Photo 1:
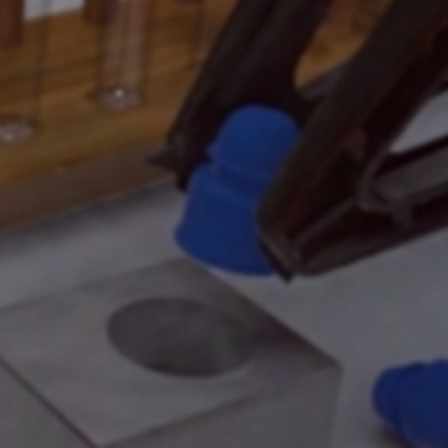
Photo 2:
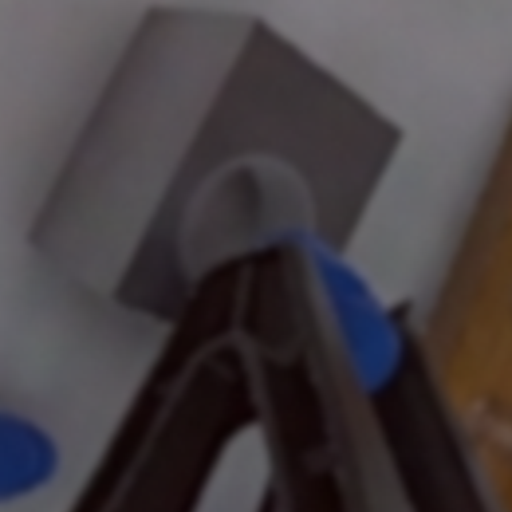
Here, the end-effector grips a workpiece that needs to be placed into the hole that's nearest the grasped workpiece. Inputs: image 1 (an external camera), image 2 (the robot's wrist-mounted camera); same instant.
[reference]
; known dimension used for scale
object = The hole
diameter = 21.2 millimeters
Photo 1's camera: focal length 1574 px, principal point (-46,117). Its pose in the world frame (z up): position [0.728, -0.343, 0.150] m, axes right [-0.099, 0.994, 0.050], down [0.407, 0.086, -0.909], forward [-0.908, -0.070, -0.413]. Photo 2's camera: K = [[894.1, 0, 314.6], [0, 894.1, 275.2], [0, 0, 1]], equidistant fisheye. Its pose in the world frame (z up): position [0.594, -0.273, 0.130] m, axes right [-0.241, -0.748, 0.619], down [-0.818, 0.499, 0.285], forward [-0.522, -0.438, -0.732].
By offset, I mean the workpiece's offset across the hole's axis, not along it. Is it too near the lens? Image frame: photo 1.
No
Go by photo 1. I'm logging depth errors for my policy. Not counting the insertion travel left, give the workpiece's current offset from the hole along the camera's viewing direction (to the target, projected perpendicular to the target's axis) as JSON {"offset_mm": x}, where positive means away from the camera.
{"offset_mm": 1}
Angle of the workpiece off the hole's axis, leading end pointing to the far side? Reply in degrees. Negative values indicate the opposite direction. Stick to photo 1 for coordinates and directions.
-4.8
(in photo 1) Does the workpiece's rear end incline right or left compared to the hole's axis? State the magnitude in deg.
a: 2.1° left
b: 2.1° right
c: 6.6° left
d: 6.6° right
d
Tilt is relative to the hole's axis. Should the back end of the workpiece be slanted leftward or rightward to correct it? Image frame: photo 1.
It should be slanted leftward.
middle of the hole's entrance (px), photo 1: (180,335)
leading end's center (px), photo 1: (231,249)
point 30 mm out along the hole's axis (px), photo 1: (205,145)
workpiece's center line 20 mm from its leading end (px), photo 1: (267,116)
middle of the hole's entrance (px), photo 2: (248,236)
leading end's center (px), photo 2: (280,290)
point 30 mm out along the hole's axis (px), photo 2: (394,301)
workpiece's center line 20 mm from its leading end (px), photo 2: (372,365)
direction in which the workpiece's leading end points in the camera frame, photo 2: [-0.54, -0.40, 0.74]
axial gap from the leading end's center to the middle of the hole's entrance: 14 mm
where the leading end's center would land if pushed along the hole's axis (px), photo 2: (219,260)
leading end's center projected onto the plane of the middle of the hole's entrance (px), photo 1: (219,336)
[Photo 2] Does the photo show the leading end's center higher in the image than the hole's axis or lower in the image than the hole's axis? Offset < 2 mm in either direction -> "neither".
lower
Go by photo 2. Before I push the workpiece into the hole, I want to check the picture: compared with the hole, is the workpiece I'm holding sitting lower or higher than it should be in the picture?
lower
